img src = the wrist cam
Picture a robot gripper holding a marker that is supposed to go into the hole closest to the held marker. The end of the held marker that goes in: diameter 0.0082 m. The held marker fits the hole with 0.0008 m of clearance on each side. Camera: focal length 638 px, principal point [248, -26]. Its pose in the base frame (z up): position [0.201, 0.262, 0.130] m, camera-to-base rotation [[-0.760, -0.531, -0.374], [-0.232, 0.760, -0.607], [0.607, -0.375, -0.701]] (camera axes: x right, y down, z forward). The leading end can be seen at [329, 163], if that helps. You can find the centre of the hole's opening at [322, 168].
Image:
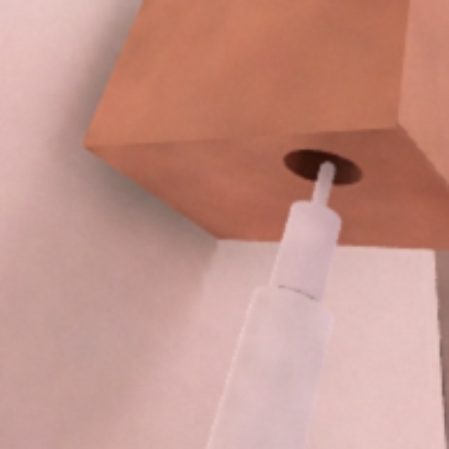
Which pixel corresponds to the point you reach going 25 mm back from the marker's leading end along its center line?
[265, 410]
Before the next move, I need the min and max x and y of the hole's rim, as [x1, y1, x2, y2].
[283, 149, 362, 185]
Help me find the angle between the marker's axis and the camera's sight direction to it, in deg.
62°
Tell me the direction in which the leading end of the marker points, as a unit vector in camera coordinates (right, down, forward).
[0.31, -0.69, 0.65]
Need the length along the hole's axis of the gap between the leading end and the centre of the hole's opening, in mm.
1.3 mm
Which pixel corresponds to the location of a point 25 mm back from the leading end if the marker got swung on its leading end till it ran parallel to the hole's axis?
[286, 421]
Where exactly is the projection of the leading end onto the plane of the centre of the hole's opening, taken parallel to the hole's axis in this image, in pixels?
[330, 152]
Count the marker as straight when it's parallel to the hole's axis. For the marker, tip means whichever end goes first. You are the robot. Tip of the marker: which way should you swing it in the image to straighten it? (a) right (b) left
b
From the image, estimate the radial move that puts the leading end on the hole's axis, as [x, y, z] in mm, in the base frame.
[-2.6, 0.0, -4.1]
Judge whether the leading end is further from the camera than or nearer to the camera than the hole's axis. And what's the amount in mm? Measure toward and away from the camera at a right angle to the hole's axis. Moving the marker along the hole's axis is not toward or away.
nearer, 4.9 mm
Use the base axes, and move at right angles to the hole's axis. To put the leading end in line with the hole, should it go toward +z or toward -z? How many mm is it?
-z, 4.1 mm
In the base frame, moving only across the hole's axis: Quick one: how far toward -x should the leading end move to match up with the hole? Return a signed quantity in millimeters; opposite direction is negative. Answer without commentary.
2.6
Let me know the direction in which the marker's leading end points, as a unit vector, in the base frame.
[-0.11, -0.99, -0.01]
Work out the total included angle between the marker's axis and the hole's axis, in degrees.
7°
